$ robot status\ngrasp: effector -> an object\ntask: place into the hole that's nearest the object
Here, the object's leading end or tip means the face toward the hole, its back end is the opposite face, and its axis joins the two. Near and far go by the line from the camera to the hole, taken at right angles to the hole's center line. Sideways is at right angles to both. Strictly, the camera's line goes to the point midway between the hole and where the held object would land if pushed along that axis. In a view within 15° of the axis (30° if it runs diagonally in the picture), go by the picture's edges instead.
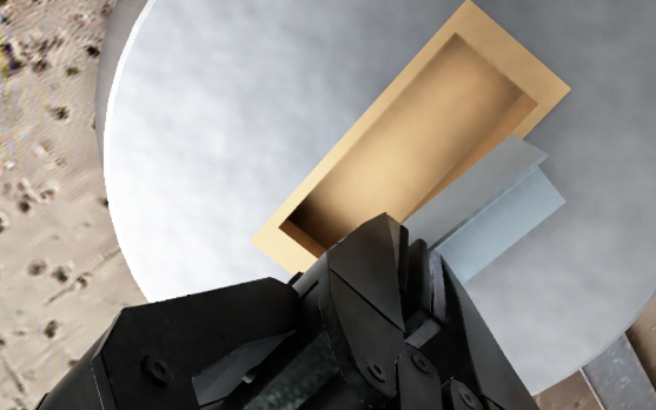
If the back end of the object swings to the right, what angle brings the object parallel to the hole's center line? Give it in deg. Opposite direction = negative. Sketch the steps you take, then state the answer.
Leading end at [439, 247]
10 mm back along its center line: [454, 264]
If it were straight, that would be at [449, 269]
The difference has a component of 6.7 px to the right
At about 5.64 px/mm, that's 6.7 / 5.64 = 1.2 mm
Its back end leans asin(1.2 / 10) = 7° that way, so its leading end points to the left
=> -7
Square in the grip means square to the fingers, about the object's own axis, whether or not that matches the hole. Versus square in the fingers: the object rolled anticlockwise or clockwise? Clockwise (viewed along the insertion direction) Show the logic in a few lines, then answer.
Across its leading end, its midline runs from [343, 325] to [538, 167]
Square in the fingers, that would run from [357, 339] to [523, 152]
So it's rolled about 10° clockwise
=> Clockwise
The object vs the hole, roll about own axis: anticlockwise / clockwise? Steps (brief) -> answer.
Across its leading end, its midline runs from [343, 325] to [538, 167]
Matched to the hole, that would run from [358, 339] to [523, 152]
So it's rolled about 10° clockwise
=> Clockwise
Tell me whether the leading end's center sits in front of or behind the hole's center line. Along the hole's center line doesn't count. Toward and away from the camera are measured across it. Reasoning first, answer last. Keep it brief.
Leading end at [439, 247], hole at [404, 167]
Gap along the axis ≈ 15.4 mm
Pushed straight in, it lands at [425, 218]
Its miss has a component of 55.0 px away from the viewer
Scale that way ≈ 4.59 px/mm
Offset = 55.0 / 4.59 = 12.0 mm
=> Behind
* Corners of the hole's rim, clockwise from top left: [455, 31], [538, 104], [358, 291], [277, 227]
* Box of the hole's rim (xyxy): [277, 31, 538, 291]
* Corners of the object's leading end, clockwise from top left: [315, 294], [511, 133], [564, 200], [370, 355]
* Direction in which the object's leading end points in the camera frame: [-0.05, -0.24, 0.97]
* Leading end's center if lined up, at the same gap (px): [417, 193]
